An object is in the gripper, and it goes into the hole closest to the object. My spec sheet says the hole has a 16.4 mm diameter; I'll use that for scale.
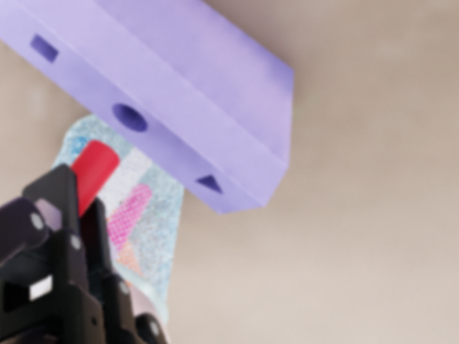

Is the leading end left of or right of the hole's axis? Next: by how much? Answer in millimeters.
left, 0.3 mm
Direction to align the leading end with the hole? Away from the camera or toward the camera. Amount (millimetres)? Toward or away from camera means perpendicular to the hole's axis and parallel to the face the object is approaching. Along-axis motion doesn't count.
toward, 1.6 mm
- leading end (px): (105, 150)
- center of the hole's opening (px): (129, 118)
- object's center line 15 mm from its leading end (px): (83, 180)
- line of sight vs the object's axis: 70.6°
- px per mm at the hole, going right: 2.5
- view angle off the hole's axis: 63.1°
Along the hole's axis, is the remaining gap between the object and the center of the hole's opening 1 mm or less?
no
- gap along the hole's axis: 16.5 mm
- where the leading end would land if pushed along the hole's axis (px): (127, 119)
